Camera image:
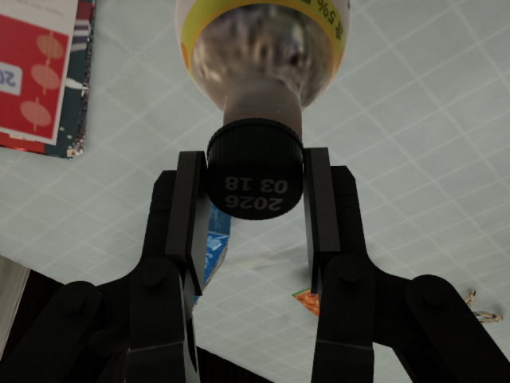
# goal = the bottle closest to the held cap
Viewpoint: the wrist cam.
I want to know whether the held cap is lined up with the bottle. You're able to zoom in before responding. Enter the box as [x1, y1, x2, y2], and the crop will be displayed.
[170, 80, 340, 250]
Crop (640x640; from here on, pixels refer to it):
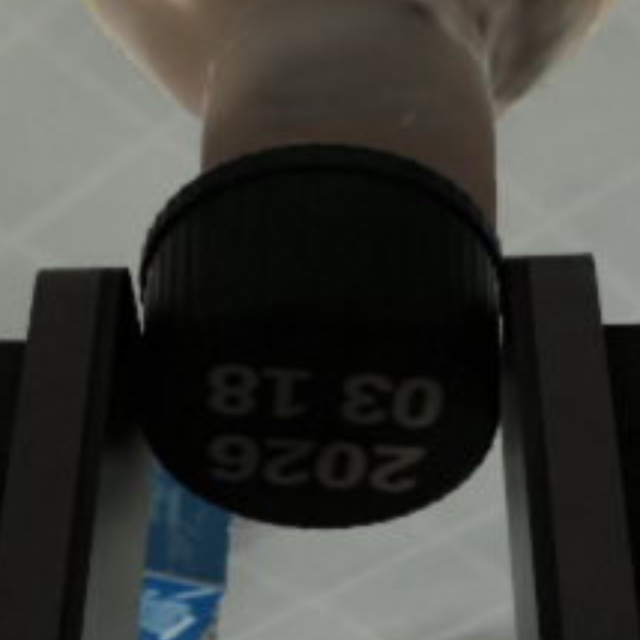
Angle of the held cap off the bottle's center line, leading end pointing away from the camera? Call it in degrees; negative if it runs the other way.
0
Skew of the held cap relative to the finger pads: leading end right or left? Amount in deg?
0°
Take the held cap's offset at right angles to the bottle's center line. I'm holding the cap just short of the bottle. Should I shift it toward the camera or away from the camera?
I should shift it toward the camera.
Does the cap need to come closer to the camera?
Yes.
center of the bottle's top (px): (348, 231)
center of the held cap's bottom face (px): (322, 274)
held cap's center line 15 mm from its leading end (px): (320, 414)
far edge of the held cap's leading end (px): (323, 390)
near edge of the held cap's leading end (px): (322, 139)
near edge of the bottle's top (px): (349, 118)
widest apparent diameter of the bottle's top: 298 px
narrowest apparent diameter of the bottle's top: 210 px
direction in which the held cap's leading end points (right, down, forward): [0.01, -0.78, 0.63]
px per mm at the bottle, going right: 12.0
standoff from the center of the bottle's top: 2.4 mm
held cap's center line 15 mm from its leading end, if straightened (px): (321, 413)
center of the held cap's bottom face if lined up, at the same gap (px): (348, 251)
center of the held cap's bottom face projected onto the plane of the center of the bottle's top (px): (322, 253)
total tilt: 0°
